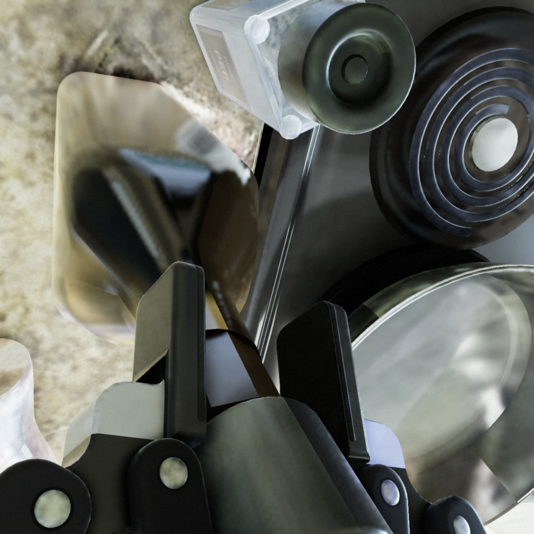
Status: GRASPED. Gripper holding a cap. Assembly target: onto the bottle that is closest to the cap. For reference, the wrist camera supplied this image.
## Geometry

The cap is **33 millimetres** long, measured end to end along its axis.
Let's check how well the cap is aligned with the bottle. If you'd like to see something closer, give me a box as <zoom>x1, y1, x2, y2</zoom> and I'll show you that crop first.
<zoom>150, 284, 400, 534</zoom>
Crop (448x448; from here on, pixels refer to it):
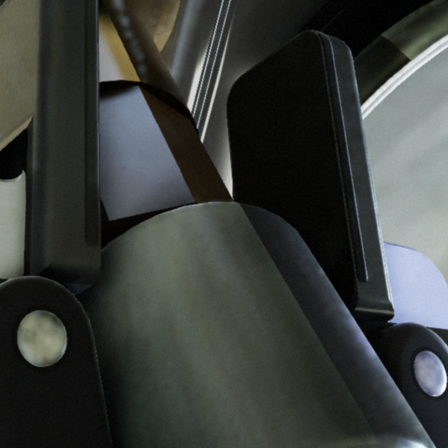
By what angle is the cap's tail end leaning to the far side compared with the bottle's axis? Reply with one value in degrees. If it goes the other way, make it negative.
3
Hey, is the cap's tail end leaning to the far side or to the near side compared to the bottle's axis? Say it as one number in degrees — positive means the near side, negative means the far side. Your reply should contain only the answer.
-3
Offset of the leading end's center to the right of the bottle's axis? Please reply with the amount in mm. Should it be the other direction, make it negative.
2.2
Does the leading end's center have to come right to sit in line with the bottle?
no
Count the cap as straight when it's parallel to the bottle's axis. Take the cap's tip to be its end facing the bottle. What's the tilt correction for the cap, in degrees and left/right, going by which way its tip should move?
2° right
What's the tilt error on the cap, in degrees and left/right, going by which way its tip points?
2° left
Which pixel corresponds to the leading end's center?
(182,304)
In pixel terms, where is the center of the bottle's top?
(156,293)
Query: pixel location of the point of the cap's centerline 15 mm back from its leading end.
(230,411)
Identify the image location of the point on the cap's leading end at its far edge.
(213,384)
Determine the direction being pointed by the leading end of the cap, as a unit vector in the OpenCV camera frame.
[-0.35, -0.45, 0.82]
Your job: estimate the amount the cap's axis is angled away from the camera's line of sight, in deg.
50°
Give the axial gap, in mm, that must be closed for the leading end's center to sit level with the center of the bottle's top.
3.1 mm
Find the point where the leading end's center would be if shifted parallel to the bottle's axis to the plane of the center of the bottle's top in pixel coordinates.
(174,285)
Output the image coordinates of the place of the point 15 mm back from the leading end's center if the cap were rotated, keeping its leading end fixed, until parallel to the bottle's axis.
(225,408)
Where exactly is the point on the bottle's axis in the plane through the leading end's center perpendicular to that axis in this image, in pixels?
(163,312)
